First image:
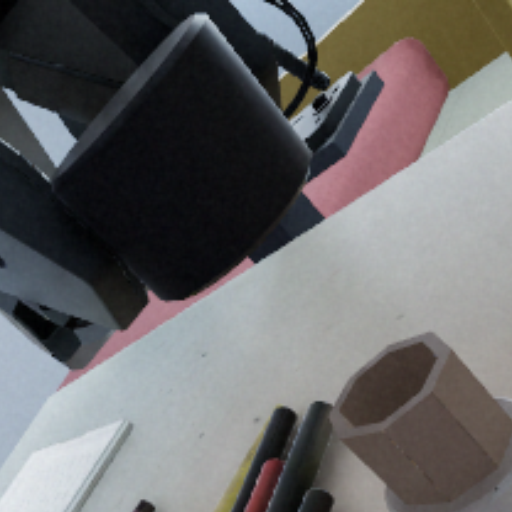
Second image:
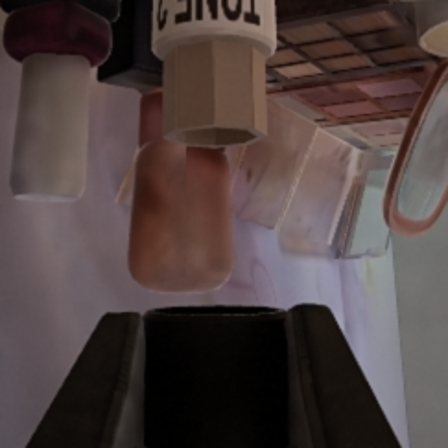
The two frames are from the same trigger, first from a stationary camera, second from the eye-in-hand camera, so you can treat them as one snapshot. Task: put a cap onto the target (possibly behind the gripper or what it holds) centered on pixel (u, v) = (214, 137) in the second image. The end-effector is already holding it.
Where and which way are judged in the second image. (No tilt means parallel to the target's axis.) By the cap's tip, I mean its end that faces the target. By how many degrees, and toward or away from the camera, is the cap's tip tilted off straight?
4.6 degrees, toward the camera.
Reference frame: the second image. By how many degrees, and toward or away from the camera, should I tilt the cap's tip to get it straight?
4.6 degrees, away from the camera.
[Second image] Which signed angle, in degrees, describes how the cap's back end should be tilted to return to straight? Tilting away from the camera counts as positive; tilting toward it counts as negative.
-4.6°
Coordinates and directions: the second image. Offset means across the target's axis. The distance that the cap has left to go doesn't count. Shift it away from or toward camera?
Away
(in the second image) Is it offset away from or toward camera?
Toward
